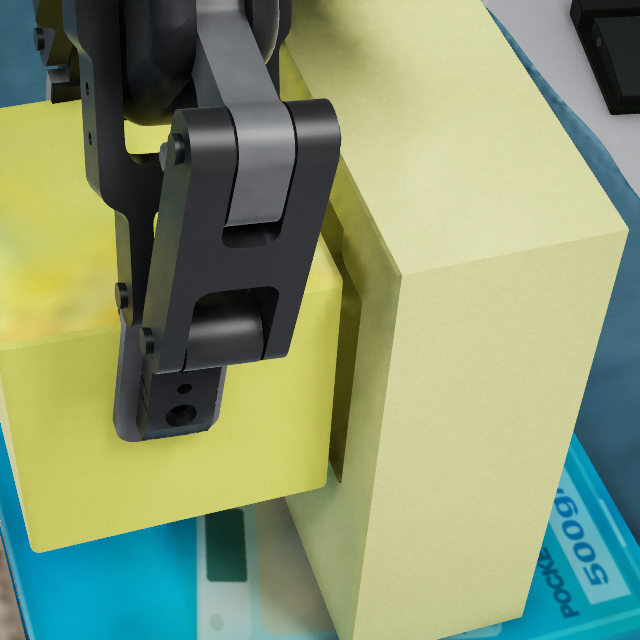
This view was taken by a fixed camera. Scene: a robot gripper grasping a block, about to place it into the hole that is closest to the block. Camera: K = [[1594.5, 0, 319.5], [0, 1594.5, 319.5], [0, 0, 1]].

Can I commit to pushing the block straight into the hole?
Yes. It's lined up and straight, so slide it straight in.
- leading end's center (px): [289, 276]
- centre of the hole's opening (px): [300, 272]
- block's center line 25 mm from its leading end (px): [184, 298]
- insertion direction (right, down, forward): [0.95, -0.20, 0.25]
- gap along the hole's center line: 2.6 mm
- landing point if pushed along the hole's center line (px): [300, 274]
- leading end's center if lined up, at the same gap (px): [289, 275]
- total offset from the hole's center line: 0.5 mm
